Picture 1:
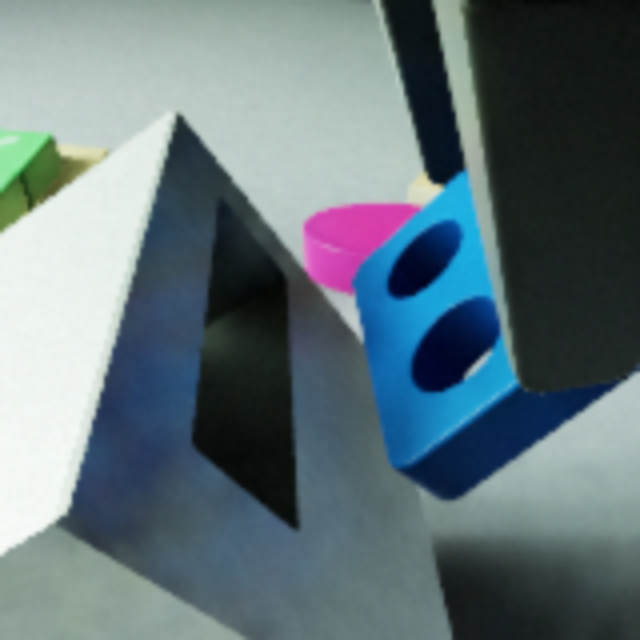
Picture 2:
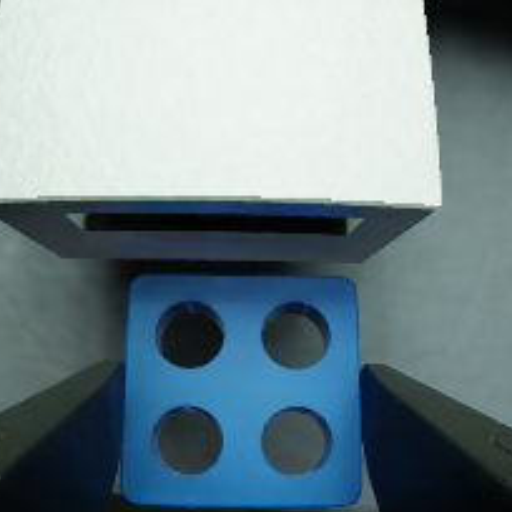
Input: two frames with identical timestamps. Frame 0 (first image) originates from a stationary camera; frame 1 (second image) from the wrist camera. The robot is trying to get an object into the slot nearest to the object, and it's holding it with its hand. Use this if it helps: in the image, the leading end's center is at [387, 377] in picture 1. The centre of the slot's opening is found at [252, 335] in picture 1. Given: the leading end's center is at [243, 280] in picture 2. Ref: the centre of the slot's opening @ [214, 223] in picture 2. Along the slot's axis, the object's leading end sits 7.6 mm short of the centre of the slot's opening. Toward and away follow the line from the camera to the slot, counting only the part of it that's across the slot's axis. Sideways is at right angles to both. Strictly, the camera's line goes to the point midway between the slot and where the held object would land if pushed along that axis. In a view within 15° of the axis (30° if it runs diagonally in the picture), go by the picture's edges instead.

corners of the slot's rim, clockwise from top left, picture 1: [219, 193], [286, 275], [299, 534], [190, 446]
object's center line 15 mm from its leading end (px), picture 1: [476, 304]
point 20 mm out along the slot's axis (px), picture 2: [211, 339]
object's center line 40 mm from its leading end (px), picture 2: [241, 484]
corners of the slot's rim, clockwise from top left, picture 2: [64, 213], [364, 218], [348, 235], [83, 231]
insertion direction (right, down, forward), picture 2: [0.02, -1.00, 0.07]
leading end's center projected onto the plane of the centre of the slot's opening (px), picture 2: [243, 243]
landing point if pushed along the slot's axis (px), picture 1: [339, 405]
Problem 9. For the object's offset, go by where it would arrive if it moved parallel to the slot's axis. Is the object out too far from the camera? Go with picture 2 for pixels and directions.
Yes
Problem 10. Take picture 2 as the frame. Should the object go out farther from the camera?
No
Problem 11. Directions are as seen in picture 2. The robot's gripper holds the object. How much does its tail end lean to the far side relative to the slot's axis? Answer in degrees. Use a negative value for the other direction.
-10
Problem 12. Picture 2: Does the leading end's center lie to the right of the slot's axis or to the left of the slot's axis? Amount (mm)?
right, 6 mm
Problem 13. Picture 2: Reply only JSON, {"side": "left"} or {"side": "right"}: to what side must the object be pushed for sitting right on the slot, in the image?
{"side": "left"}
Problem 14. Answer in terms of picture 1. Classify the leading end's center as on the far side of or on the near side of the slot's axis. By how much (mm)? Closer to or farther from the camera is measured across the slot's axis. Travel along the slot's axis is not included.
far side, 13 mm
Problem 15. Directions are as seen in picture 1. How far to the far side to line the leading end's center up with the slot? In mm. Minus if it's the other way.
-13
